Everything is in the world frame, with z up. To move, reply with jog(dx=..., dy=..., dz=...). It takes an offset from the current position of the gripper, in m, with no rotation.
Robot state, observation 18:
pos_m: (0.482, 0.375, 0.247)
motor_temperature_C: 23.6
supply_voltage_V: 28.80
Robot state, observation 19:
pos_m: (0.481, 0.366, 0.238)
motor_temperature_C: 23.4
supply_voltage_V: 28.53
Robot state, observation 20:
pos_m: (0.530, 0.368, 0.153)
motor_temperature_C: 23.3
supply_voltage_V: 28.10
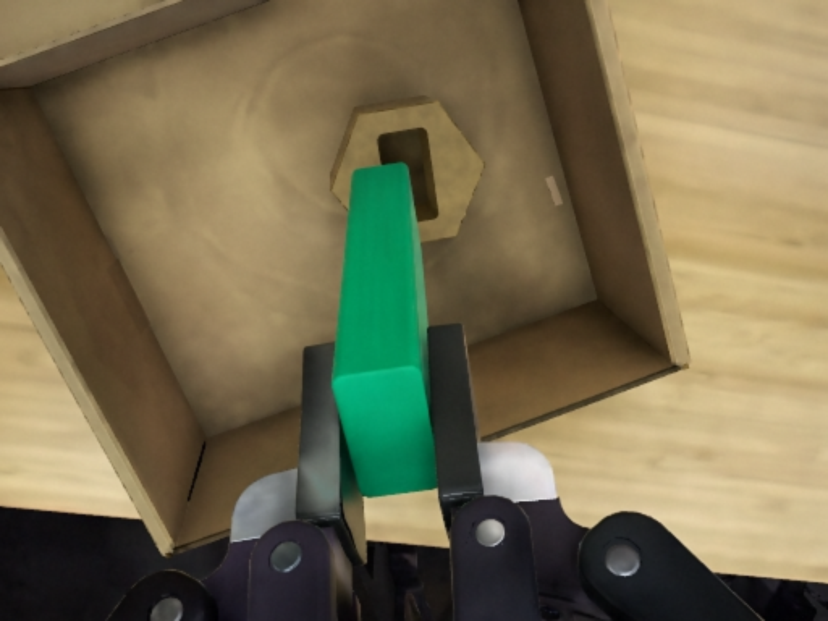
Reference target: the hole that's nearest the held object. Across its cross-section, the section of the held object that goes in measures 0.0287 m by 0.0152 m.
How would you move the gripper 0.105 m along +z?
jog(dx=0.000, dy=0.000, dz=0.105)
